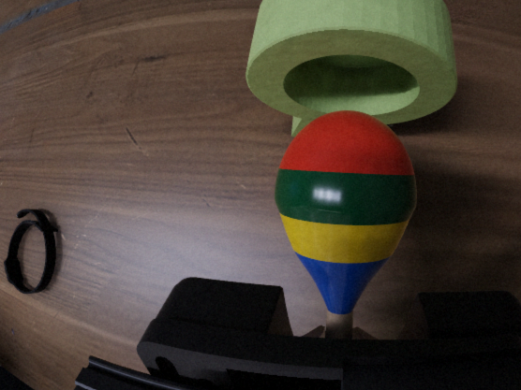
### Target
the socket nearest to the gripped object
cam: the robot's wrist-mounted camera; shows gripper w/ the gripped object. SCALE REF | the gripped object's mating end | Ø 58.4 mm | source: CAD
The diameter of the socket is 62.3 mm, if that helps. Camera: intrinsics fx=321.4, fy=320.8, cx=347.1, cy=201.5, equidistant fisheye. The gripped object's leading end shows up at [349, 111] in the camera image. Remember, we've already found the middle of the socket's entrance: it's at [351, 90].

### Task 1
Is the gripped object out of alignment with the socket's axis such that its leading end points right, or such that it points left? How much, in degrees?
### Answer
right, 0.4°
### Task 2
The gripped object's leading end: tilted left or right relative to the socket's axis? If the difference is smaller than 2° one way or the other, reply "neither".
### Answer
neither
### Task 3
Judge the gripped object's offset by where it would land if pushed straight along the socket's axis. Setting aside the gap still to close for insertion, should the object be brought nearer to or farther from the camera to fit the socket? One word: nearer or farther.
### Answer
farther
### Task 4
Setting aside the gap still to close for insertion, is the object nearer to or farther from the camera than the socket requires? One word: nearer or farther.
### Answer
nearer
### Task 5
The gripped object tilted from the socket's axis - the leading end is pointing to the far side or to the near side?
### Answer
near side
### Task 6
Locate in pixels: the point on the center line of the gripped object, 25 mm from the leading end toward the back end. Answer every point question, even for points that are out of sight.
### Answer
[346, 170]
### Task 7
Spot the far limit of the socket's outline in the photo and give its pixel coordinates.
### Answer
[349, 115]
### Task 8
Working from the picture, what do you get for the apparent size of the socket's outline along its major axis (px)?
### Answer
136 px
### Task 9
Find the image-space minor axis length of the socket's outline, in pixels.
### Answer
60 px
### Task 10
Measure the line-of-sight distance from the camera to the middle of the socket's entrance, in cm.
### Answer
15.0 cm
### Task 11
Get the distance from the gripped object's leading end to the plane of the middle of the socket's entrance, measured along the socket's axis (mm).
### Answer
14.3 mm
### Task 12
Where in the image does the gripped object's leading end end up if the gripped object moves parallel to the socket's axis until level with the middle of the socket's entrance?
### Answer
[351, 81]
